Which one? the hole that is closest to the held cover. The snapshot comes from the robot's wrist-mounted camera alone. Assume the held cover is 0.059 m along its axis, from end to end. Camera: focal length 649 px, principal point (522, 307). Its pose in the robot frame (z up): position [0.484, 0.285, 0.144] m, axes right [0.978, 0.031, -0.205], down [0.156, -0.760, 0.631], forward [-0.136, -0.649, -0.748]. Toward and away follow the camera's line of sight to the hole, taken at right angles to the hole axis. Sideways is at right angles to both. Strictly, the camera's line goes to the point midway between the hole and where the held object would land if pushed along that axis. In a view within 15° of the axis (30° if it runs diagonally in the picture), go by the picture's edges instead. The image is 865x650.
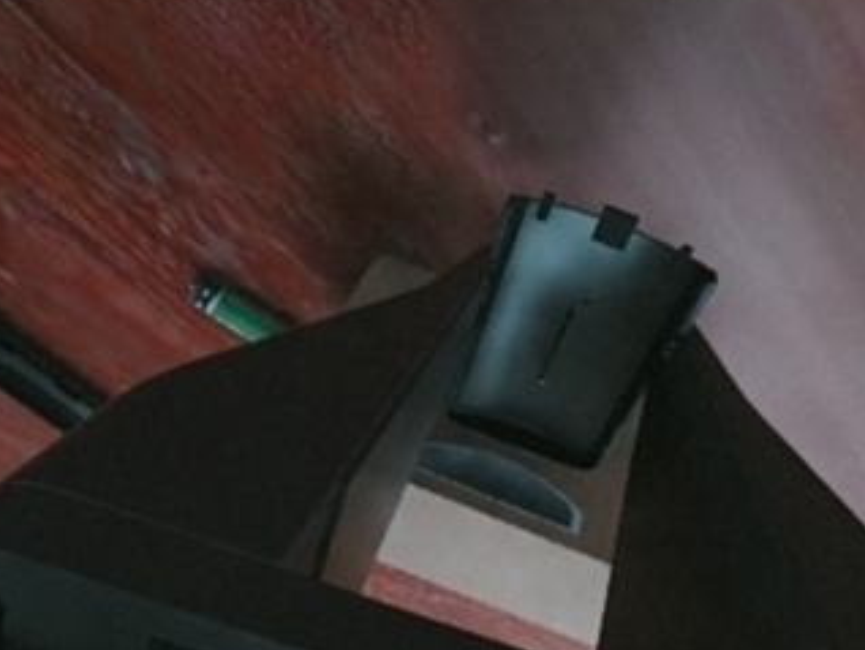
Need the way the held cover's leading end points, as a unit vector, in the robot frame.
[-0.25, -0.97, 0.05]
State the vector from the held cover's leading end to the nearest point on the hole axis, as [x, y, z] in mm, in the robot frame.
[-0.2, 0.1, 1.9]
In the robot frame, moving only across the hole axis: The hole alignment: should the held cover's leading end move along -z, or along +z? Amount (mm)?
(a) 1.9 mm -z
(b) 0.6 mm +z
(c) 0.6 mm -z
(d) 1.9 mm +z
d
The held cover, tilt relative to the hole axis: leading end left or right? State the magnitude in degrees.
3° right
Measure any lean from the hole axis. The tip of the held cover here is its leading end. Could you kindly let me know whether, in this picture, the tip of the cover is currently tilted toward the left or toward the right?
The tip is tilted toward the right.
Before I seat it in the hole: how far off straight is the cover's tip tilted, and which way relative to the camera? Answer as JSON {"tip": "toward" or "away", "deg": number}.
{"tip": "toward", "deg": 2}
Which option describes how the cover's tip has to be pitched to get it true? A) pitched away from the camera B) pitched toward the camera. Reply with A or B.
A
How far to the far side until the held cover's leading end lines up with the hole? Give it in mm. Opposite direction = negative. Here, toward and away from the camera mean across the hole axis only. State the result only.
-1.9
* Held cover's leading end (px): (518, 438)
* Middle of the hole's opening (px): (496, 477)
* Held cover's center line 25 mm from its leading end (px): (554, 360)
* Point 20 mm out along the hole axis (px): (524, 429)
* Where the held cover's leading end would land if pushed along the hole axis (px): (499, 471)
